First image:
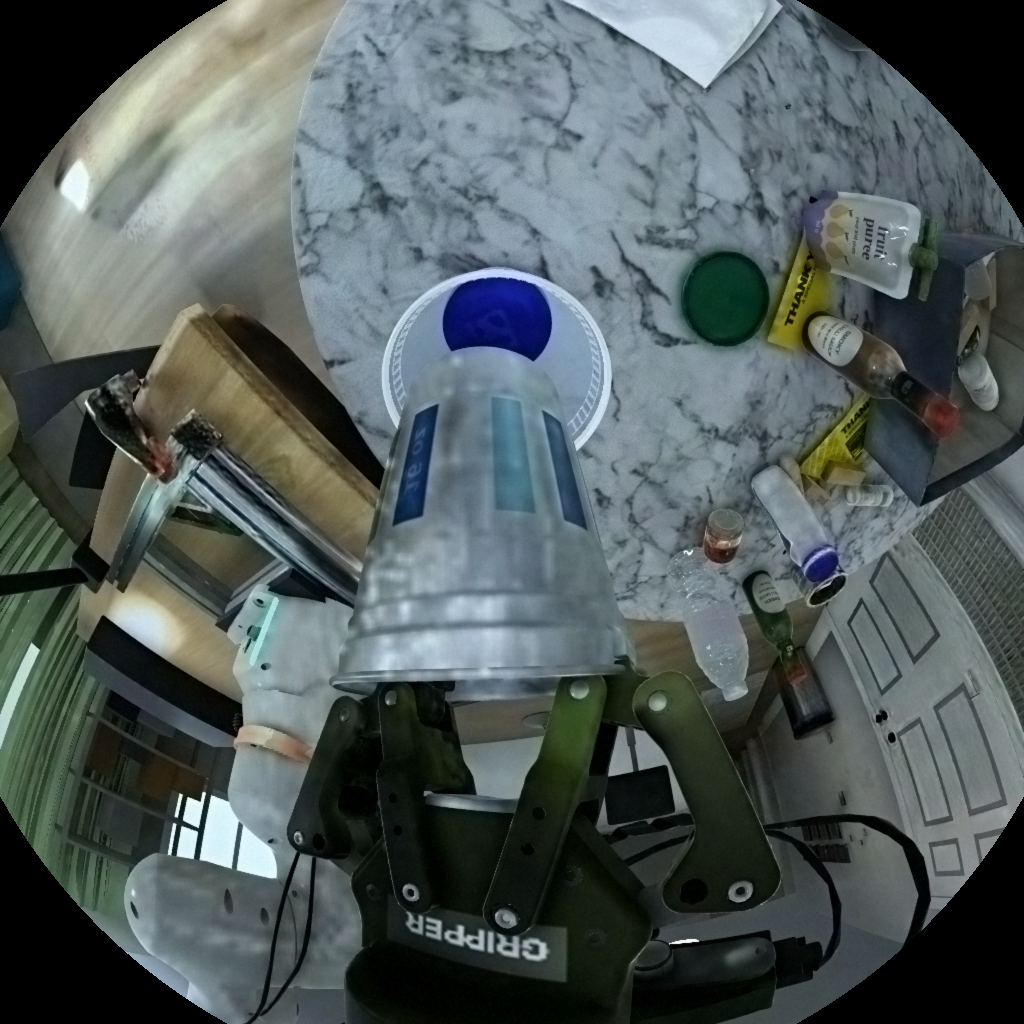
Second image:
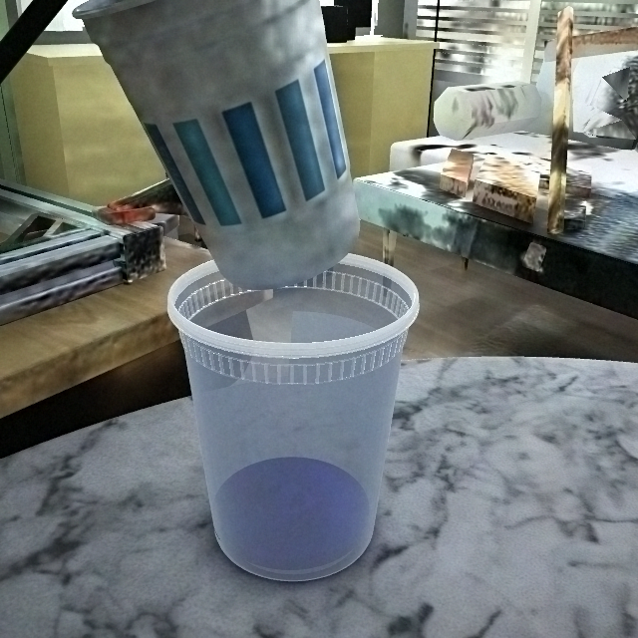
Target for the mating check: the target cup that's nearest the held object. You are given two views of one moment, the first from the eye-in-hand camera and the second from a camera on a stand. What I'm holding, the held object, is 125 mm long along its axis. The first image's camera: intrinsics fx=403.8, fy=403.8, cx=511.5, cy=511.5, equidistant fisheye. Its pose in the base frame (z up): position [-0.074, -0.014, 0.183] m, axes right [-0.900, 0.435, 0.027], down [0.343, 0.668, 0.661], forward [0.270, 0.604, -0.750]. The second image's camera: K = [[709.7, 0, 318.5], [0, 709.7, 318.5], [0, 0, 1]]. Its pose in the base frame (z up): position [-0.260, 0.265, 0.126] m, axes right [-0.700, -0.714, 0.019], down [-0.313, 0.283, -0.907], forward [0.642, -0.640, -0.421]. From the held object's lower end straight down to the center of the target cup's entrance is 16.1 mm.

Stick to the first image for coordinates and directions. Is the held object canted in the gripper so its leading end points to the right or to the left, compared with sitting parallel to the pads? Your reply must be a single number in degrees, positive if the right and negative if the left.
-1
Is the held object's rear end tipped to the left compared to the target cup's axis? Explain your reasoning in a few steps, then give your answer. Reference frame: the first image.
Leading end at (483, 401)
50 mm back along its center line: (483, 492)
If it were straight, that would be at (478, 462)
The difference has a component of 6.2 px to the right
At about 2.71 px/mm, that's 6.2 / 2.71 = 2.3 mm
Its rear end leans asin(2.3 / 50) = 3° that way, so its leading end points to the left
Answer: no
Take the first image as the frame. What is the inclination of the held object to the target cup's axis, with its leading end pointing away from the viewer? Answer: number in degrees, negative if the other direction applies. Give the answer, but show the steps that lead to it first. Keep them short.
If it were straight, the held object would be seen about 26° from end-on
It's seen about 44° from end-on
Its rear end leans 44 - 26 = 18° away from the viewer, so its leading end points toward the viewer
Answer: -18
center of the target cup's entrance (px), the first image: (496, 388)
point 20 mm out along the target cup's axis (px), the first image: (496, 405)
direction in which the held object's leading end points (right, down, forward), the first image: [-0.05, -0.86, 0.50]
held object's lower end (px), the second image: (291, 252)
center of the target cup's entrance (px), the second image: (293, 289)
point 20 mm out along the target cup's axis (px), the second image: (294, 248)
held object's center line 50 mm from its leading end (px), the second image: (257, 152)
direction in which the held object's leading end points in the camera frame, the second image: [0.27, 0.81, 0.51]
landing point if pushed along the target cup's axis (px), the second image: (291, 284)
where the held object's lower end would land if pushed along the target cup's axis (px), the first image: (484, 387)
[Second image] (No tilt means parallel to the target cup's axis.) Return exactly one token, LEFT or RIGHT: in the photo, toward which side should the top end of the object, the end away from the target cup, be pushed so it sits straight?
RIGHT
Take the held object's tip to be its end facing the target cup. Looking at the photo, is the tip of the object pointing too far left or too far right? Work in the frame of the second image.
It's pointing too far right.
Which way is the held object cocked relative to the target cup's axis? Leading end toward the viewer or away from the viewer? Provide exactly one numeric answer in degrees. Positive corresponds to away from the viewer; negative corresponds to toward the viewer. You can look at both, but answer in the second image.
7
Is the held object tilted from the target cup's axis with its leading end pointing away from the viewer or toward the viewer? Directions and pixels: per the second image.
away
